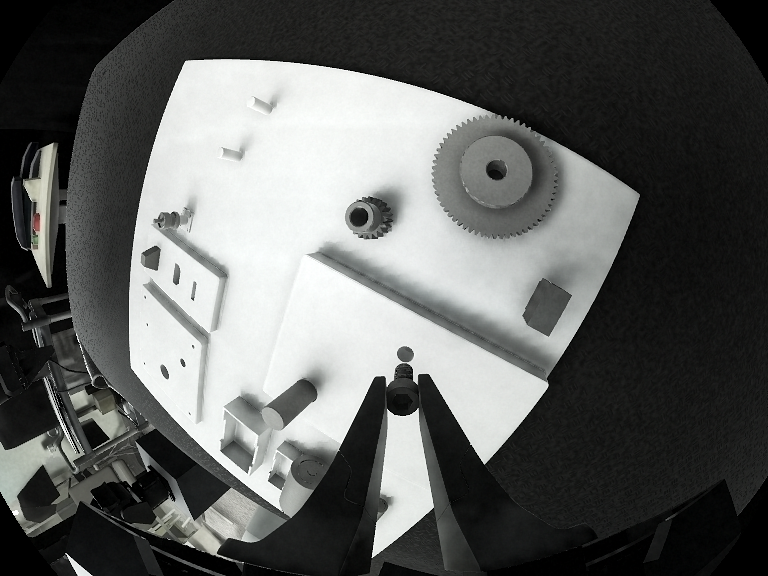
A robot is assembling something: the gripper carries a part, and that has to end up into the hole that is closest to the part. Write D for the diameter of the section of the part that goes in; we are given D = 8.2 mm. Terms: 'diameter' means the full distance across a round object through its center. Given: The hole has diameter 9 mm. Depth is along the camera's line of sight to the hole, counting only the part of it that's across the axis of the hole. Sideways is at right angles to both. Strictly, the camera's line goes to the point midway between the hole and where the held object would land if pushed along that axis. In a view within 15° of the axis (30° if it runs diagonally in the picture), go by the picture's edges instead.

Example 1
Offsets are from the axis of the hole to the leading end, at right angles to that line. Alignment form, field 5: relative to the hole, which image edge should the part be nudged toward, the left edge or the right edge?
Left edge

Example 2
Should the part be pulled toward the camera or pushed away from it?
pushed

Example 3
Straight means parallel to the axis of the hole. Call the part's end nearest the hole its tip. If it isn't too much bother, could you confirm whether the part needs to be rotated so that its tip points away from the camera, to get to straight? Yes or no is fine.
No

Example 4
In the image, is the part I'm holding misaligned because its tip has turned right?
No

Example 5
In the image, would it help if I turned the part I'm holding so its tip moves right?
Yes
